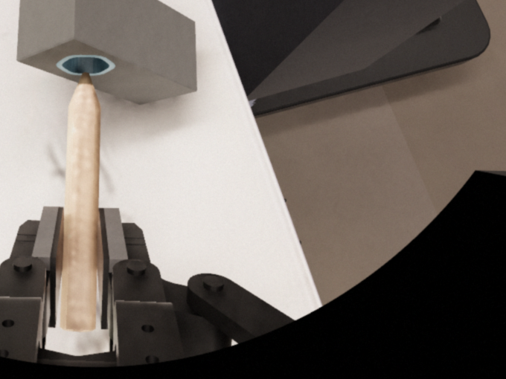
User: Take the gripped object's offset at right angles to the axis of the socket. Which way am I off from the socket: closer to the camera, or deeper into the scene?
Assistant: Deeper into the scene.

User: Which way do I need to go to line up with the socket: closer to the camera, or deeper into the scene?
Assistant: Closer to the camera.

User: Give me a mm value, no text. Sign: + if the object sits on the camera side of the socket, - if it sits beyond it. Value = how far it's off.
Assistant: -2.8
